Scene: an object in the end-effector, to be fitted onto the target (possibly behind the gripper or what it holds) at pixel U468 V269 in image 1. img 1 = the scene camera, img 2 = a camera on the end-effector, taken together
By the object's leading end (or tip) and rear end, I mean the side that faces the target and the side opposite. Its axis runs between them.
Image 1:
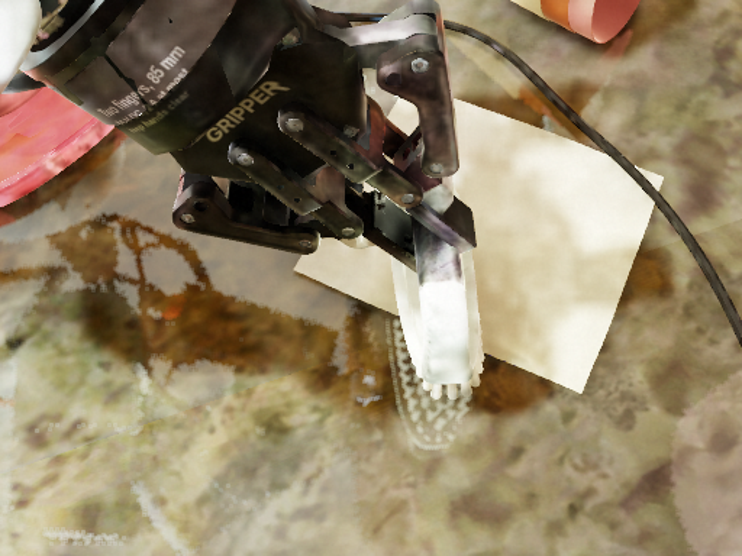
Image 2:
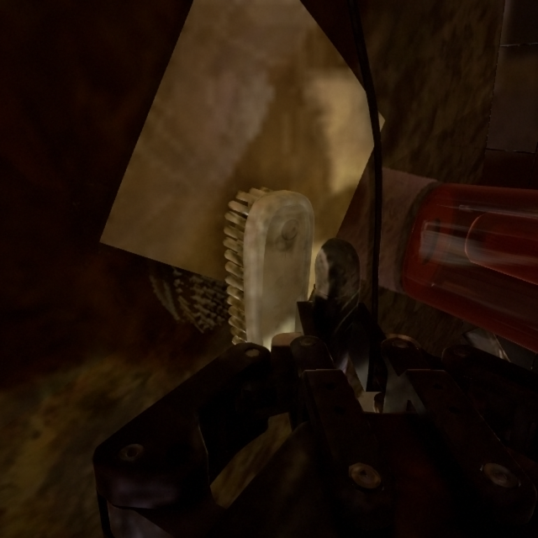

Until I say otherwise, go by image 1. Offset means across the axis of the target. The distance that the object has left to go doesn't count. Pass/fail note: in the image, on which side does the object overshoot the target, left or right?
Left
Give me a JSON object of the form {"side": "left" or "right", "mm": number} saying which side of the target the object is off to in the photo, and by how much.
{"side": "left", "mm": 13}
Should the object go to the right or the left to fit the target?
It should go to the right.
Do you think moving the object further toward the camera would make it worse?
Yes
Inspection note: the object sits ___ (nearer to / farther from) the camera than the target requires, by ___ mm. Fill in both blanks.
Nearer to, 31 mm
